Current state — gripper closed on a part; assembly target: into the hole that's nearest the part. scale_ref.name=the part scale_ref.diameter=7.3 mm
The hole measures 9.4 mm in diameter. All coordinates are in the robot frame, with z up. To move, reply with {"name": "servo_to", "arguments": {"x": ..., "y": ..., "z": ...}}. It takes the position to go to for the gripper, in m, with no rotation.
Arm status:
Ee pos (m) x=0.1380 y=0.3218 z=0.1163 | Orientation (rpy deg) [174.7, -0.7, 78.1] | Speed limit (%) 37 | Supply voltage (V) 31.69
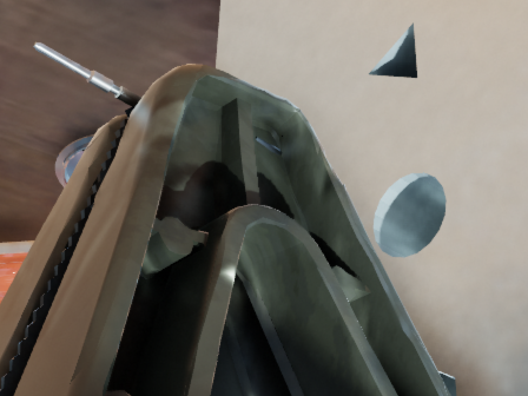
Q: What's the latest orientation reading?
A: [174.7, -0.7, 78.1]

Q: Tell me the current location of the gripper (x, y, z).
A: x=0.1380 y=0.3218 z=0.1163
